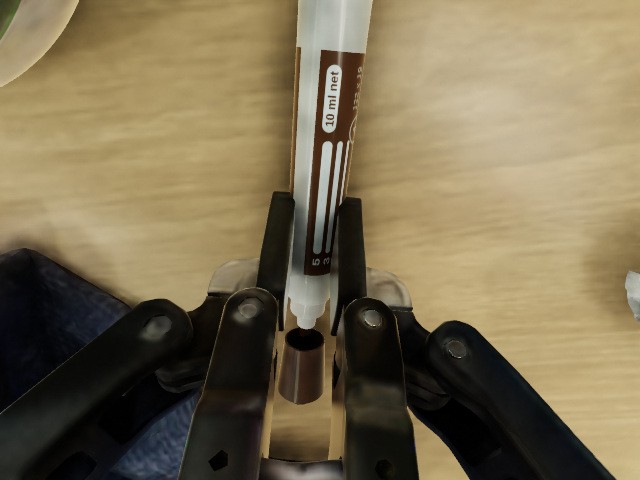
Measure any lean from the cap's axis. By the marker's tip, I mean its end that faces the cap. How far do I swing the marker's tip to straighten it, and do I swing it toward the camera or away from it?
6°, toward the camera
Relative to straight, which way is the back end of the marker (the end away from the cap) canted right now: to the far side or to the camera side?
Camera side
